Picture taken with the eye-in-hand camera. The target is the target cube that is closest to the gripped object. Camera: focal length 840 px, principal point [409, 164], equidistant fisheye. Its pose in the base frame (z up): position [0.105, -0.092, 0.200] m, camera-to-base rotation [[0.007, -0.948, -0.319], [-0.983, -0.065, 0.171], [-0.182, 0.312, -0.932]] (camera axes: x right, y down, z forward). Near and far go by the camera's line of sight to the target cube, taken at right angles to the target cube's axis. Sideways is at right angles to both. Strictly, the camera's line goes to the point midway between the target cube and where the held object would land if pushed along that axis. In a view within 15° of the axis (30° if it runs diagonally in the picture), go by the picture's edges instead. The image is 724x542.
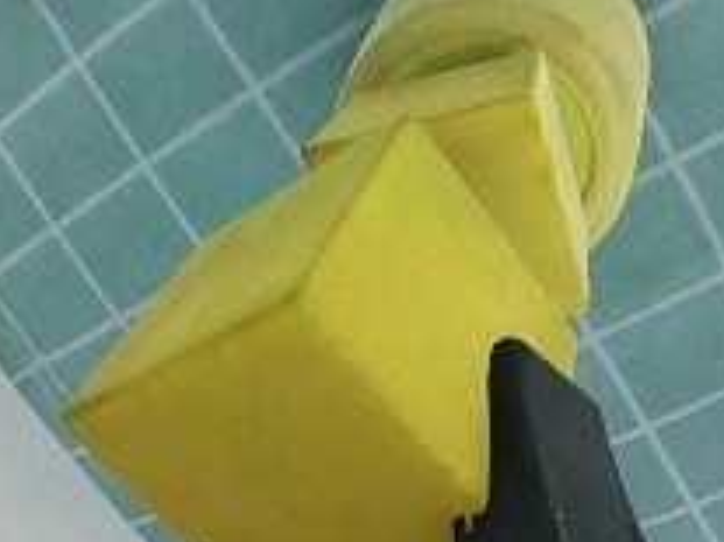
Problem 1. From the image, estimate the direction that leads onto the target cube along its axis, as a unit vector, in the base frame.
[0.00, 0.00, -1.00]
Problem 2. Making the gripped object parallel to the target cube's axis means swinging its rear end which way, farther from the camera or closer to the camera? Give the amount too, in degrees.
closer, 9 degrees
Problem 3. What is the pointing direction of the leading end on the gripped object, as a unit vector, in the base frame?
[0.15, -0.06, -0.99]
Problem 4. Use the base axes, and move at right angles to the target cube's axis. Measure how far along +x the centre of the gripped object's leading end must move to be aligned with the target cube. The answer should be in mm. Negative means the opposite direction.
-1
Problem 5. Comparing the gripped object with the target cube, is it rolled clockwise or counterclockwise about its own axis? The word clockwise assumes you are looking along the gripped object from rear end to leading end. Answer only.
counterclockwise
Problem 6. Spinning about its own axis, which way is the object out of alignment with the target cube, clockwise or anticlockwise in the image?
It's out anticlockwise.
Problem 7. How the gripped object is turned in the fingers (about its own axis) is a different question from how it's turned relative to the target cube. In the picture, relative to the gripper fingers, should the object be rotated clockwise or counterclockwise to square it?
It should be rotated clockwise.
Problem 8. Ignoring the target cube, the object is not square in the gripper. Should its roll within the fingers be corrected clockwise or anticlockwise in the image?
Clockwise
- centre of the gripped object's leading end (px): [383, 288]
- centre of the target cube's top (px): [445, 234]
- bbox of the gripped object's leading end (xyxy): [201, 107, 580, 424]
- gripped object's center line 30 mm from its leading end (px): [299, 465]
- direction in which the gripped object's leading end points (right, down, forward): [0.24, -0.44, 0.86]
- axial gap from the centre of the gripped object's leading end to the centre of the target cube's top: 21 mm
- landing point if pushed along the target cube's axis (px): [413, 224]
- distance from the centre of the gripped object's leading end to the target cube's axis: 5 mm
